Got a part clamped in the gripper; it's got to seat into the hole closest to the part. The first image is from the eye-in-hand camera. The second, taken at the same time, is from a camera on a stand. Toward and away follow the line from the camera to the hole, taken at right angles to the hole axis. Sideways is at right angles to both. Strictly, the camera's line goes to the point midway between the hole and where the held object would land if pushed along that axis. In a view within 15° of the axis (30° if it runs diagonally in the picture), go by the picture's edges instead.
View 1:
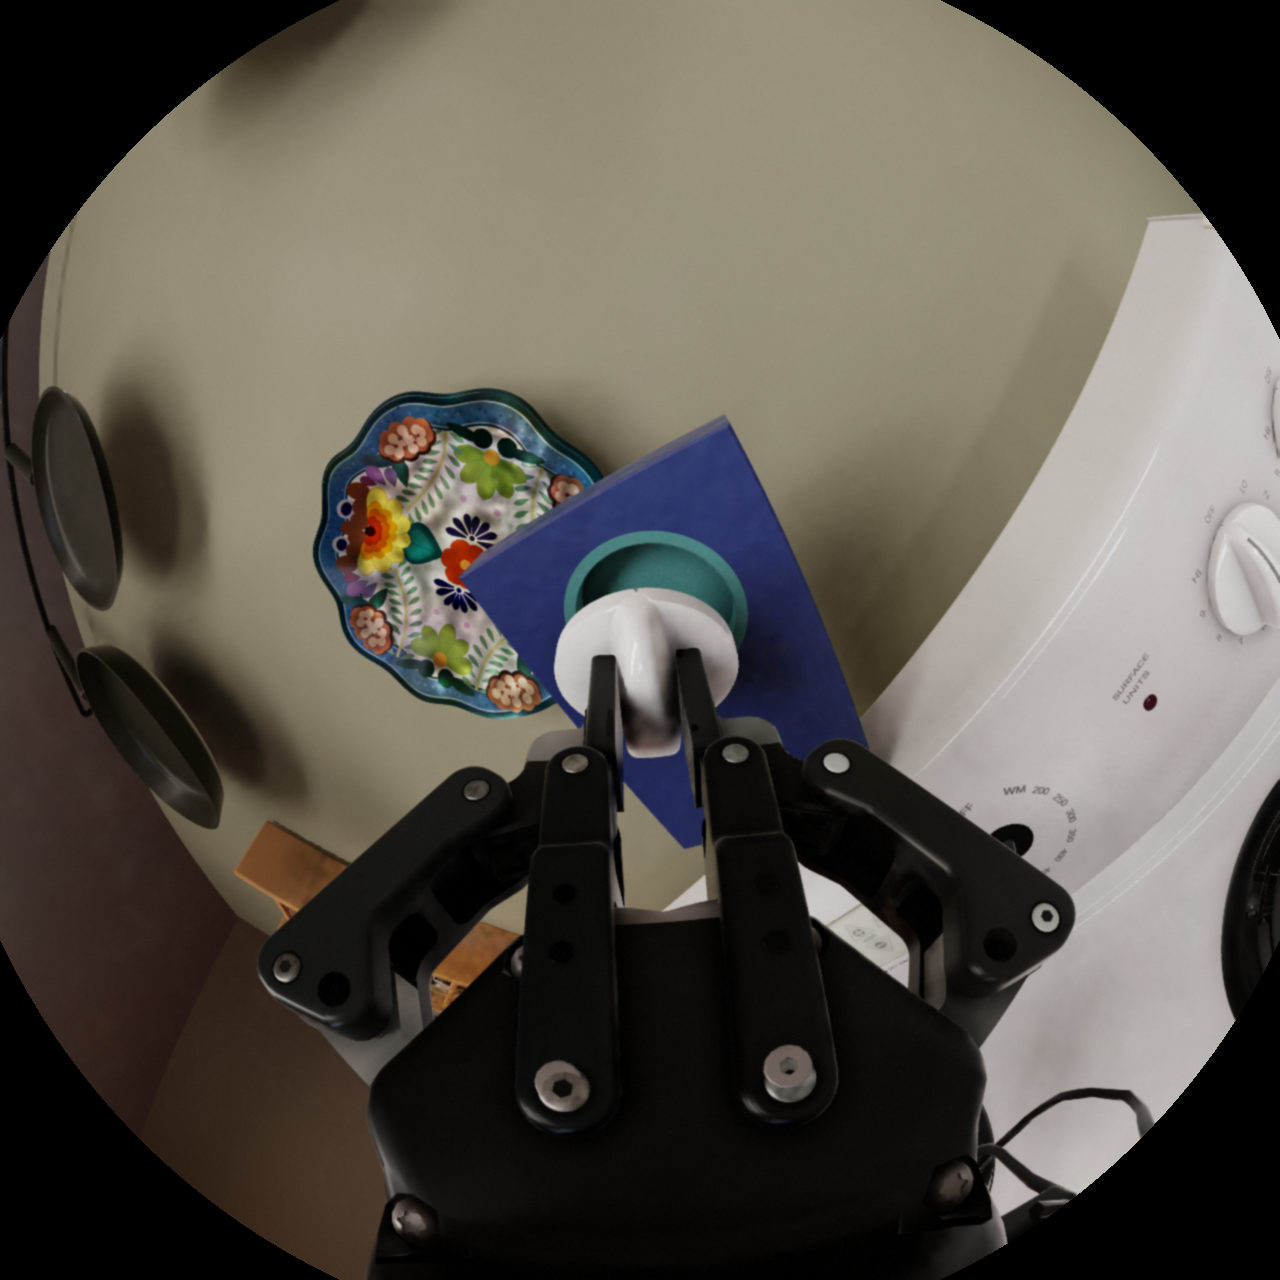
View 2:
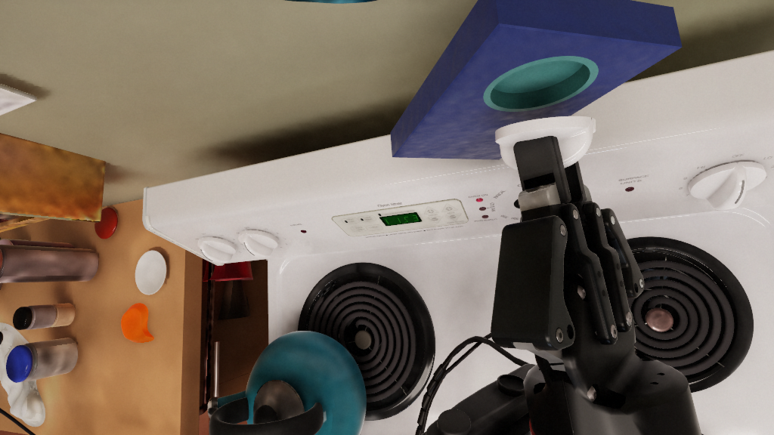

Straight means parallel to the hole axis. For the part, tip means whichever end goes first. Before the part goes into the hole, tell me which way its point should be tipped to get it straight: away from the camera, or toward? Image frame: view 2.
Away

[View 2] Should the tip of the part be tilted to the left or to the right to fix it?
The tip should be tilted to the left.
